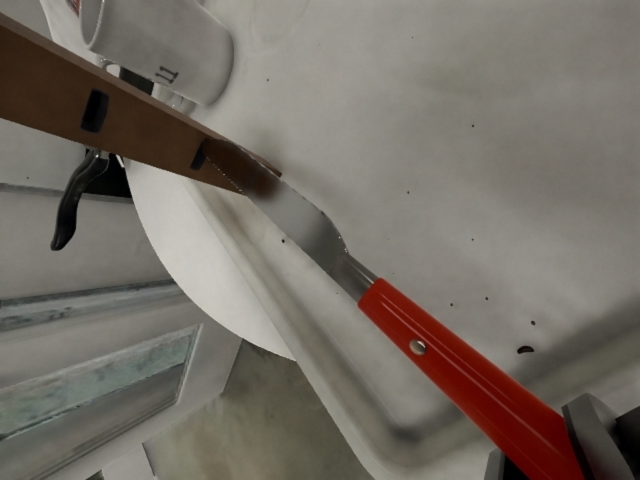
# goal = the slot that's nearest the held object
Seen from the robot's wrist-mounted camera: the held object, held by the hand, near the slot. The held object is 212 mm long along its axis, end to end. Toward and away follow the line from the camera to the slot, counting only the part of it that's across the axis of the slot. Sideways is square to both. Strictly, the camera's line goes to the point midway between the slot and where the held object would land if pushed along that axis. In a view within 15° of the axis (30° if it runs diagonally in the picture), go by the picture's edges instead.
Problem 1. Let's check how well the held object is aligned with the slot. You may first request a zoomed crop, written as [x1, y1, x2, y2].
[150, 70, 250, 170]
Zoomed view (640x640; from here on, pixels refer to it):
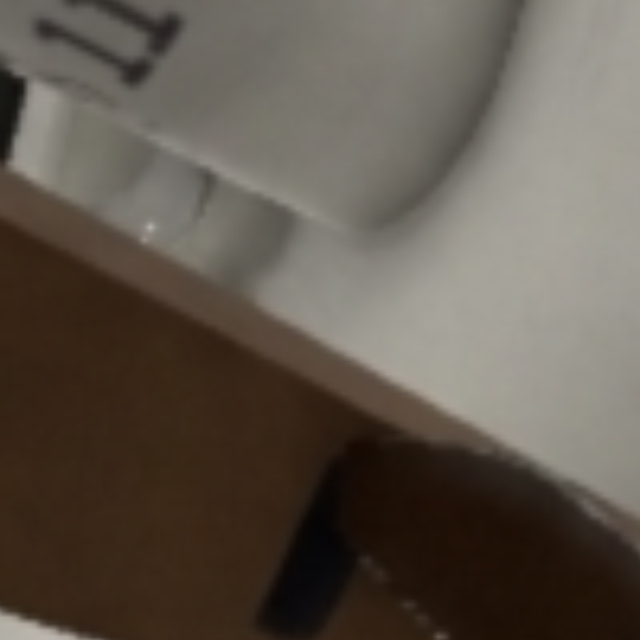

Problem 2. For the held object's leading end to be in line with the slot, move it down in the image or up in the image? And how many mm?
down, 8.2 mm

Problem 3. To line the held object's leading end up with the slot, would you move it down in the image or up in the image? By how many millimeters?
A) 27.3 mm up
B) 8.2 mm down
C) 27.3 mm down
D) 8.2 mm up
B

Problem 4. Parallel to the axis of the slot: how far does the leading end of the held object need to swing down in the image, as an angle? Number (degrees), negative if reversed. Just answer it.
-2

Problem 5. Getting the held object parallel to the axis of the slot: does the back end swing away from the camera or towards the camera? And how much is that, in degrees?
towards, 1°

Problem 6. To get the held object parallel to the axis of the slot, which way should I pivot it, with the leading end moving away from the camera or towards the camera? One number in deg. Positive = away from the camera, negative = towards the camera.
1

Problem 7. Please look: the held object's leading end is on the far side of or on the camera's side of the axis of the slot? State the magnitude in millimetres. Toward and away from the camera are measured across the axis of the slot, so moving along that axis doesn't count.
camera's side, 5.8 mm

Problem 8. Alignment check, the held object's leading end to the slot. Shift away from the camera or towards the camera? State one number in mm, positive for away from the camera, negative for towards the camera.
5.8
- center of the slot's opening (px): (324, 554)
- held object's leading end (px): (348, 455)
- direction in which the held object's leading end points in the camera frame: [-0.69, -0.59, 0.42]
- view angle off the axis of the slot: 31°
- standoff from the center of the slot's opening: 1.1 mm
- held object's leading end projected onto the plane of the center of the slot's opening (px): (343, 450)
